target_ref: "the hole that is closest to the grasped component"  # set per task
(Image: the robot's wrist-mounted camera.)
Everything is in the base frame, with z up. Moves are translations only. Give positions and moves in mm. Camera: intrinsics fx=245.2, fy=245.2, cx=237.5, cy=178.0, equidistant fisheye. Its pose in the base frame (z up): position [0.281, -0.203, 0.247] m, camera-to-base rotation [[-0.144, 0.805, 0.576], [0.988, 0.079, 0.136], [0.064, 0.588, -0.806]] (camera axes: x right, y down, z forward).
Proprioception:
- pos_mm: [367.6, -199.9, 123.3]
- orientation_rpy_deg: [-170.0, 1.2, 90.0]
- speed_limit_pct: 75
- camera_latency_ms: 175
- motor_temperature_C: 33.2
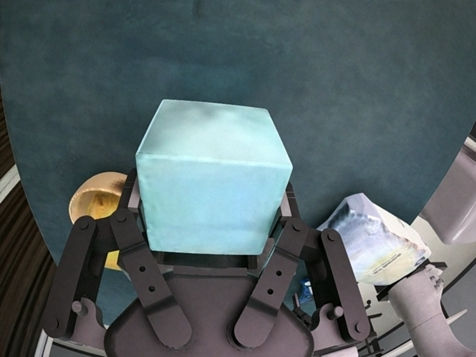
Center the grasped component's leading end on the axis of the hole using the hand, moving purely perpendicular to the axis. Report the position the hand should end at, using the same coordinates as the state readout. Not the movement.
[367.8, -197.5, 124.0]
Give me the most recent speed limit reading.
75%
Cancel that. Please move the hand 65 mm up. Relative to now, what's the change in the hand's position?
[0.0, 0.0, 65.0]
